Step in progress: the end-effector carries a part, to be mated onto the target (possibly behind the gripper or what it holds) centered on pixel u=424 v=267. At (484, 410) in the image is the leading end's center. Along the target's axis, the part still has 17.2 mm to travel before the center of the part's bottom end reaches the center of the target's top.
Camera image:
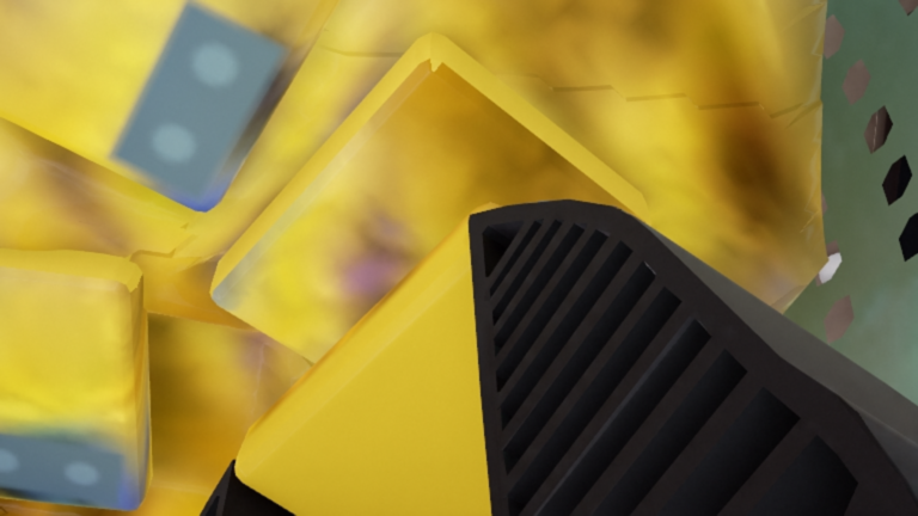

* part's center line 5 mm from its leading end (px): (478, 447)
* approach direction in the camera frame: [0.00, -0.59, 0.81]
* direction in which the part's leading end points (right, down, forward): [0.13, -0.58, 0.81]
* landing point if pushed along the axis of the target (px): (481, 301)
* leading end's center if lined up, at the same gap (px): (419, 374)

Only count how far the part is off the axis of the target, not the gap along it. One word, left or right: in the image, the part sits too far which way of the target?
right

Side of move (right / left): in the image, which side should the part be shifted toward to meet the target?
Left

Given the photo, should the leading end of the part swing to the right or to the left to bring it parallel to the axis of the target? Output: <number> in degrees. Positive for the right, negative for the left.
-8

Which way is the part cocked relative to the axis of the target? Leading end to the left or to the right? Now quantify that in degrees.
right, 8 degrees

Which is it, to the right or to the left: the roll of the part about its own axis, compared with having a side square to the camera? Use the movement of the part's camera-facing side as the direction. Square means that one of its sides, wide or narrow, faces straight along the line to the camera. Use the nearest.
right

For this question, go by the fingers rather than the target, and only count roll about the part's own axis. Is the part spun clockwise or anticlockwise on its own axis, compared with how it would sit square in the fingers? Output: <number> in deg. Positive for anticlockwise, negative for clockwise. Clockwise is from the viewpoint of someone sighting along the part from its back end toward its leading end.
-1

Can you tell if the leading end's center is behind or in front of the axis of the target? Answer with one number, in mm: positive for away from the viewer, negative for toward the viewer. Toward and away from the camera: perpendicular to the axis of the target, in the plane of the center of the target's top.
4.7

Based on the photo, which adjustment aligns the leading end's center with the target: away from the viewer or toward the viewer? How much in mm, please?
toward, 4.7 mm

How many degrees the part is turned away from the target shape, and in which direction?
2° counterclockwise
